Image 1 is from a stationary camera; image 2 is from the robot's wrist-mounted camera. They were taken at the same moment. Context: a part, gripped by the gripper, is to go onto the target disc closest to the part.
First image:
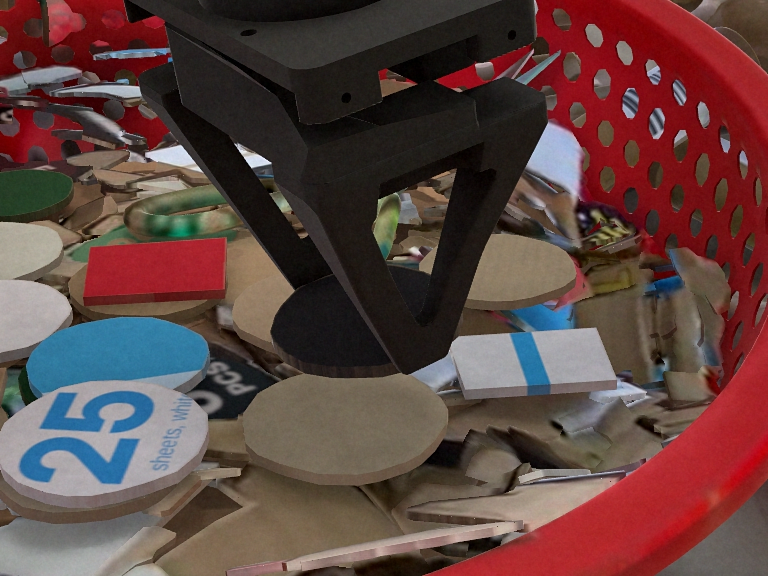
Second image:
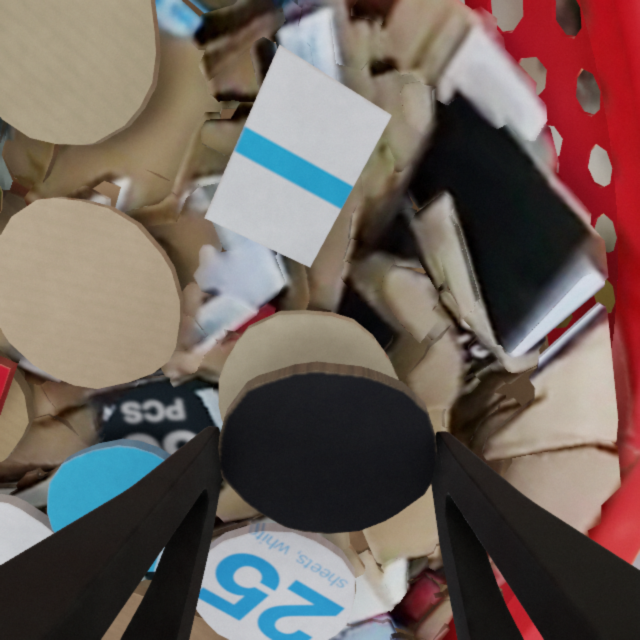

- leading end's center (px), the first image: (367, 324)
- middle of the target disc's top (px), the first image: (344, 416)
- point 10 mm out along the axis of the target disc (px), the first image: (343, 387)
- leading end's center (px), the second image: (327, 449)
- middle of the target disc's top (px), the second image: (307, 401)
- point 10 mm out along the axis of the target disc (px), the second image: (305, 418)
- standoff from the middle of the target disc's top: 3.19 cm
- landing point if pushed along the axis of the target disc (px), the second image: (328, 387)
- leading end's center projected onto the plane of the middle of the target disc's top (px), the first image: (370, 421)
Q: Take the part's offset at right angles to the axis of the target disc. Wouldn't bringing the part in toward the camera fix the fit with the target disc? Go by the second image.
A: No
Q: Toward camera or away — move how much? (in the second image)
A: 5.3 mm away from the camera.
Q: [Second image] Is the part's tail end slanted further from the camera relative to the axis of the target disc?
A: yes
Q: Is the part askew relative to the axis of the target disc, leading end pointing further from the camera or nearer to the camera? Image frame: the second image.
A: nearer
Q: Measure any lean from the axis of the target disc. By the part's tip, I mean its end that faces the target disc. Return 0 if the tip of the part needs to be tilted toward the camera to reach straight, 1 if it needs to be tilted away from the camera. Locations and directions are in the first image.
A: 0
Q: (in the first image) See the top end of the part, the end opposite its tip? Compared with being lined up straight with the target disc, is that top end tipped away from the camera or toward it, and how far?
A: Toward the camera, 3 degrees.
